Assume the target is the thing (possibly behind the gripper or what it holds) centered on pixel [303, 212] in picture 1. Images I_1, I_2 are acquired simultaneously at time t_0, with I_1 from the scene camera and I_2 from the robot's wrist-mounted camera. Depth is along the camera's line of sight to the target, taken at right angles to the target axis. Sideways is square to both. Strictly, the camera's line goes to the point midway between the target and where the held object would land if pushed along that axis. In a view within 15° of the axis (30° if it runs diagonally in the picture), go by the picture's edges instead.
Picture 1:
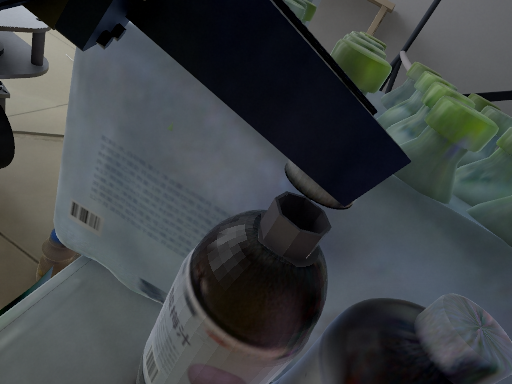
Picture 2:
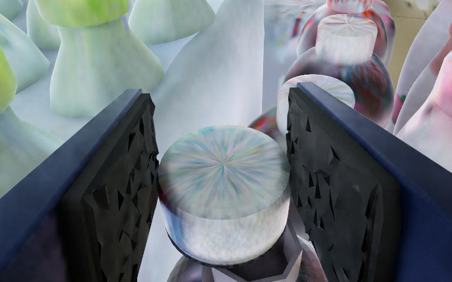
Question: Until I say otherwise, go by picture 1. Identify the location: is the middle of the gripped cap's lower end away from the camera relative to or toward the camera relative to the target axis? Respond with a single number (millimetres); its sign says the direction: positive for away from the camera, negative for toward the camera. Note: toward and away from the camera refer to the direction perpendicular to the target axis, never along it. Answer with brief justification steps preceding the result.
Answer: Picture 1: bottom at [319, 183], target at [303, 212]
Picture 2: bottom at [225, 212], target at [254, 242]
Let g be the gap along the axis, d the offset away from picture 1's camera, and s the offset to the right in picture 1
s ≈ -1.4 mm
In picture 1 it looks 13.8 mm out along the axis: 0.86 g + 0.51 d = 13.8
In picture 2 it looks -7.6 mm across the axis (right is positive): -0.95 d + 0.31 s = -7.6
Solving: g = 11.6 mm, d = 7.5 mm
Answer: 7.5
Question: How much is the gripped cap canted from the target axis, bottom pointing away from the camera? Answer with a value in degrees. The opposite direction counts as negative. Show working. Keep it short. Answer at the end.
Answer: Bottom at [319, 183]
10 mm back along its center line: [331, 164]
If it were straight, that would be at [331, 164]
The difference has a component of 0.1 px toward the camera
At about 0.93 px/mm, that's 0.1 / 0.93 = 0.1 mm
Its upper end leans asin(0.1 / 10) = 1° that way, so its bottom points away from the camera
Answer: 1
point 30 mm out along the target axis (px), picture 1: [343, 154]
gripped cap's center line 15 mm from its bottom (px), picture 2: [223, 173]
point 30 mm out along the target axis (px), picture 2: [255, 165]
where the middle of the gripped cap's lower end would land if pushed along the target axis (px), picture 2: [227, 238]
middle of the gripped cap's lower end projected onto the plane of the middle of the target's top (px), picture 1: [305, 203]
